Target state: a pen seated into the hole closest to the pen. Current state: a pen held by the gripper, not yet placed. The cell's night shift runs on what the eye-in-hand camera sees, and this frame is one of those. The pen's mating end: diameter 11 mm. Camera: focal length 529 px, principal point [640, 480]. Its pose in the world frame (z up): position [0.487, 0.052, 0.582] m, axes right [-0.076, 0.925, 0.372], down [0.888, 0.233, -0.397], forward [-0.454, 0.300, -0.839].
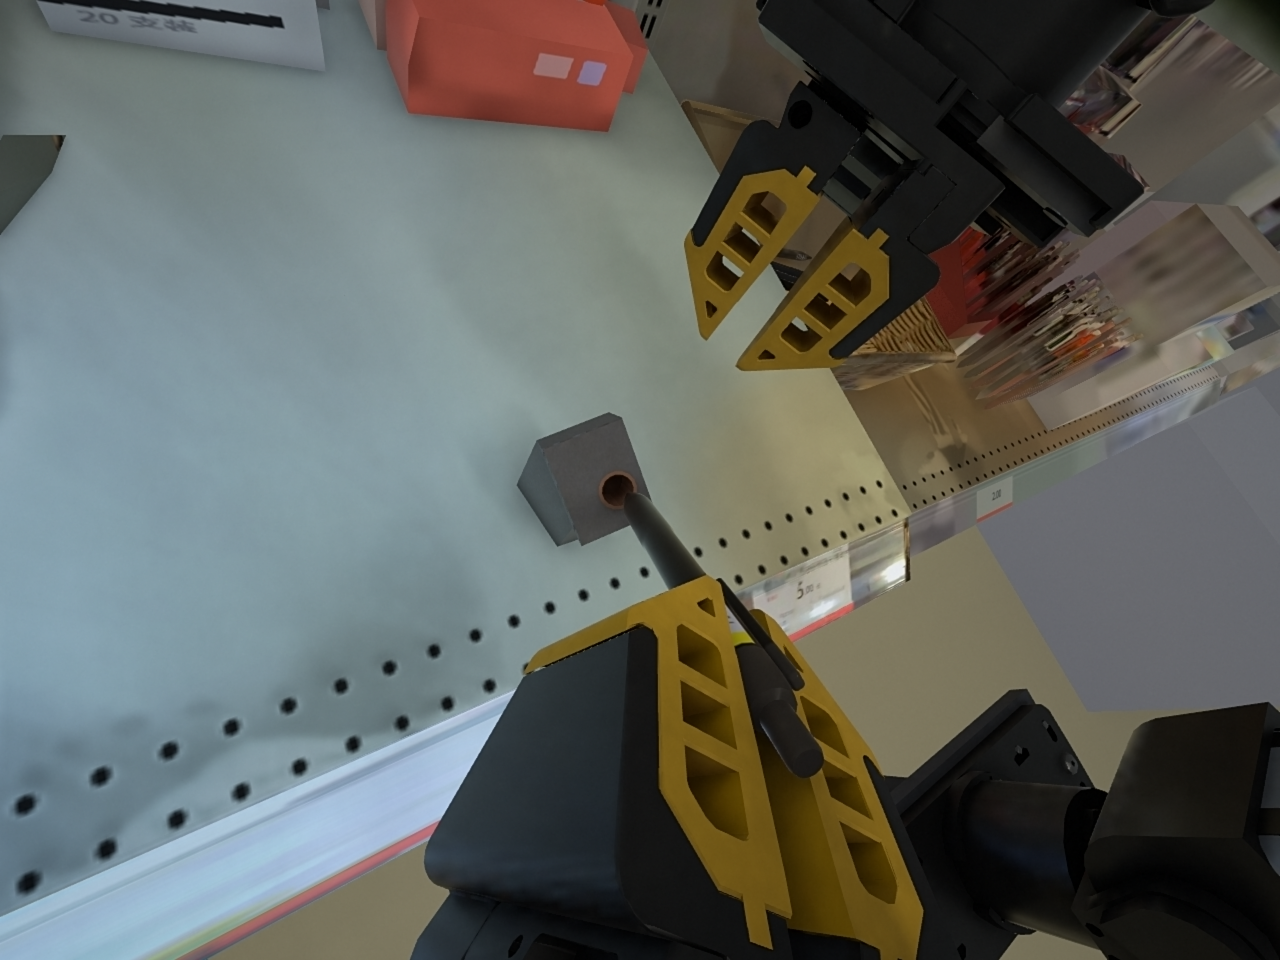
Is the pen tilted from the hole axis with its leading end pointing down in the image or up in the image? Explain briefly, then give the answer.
Leading end at [629, 495]
50 mm back along its center line: [659, 539]
If it were straight, that would be at [666, 531]
The difference has a component of 7.4 px down in the image
At about 3.01 px/mm, that's 7.4 / 3.01 = 2.5 mm
Its rear end leans asin(2.5 / 50) = 3° that way, so its leading end points up in the image
Answer: up

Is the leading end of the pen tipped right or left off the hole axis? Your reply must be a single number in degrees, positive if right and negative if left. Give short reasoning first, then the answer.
Leading end at [629, 495]
50 mm back along its center line: [659, 539]
If it were straight, that would be at [666, 531]
The difference has a component of 7.1 px left
At about 3.01 px/mm, that's 7.1 / 3.01 = 2.4 mm
Its rear end leans asin(2.4 / 50) = 3° that way, so its leading end points right
Answer: 3

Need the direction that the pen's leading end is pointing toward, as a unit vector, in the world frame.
[-0.63, 0.03, -0.77]

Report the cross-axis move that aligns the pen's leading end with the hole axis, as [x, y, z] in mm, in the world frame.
[-0.7, -5.0, 0.5]

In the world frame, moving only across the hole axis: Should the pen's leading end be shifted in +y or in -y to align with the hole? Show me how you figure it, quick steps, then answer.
Move right ≈ -4.5 mm, along [-0.23, 0.96, 0.17]
Move down in the image ≈ -2.3 mm, along [0.78, 0.29, -0.56]
y: -4.5 × 0.96 + -2.3 × 0.29 = -5.0 mm
Answer: -y

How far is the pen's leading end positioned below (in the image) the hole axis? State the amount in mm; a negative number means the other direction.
2.3

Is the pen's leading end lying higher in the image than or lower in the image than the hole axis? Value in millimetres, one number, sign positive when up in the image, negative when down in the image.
-2.3

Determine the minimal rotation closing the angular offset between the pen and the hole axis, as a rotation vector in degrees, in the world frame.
[-1, -3, 1]
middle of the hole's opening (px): [617, 490]
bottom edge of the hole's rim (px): [618, 506]
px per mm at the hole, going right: 2.4
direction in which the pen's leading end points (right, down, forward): [-0.21, -0.25, 0.95]
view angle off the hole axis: 18°
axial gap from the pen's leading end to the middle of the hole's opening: 1.2 mm
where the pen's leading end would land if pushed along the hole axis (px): [628, 495]
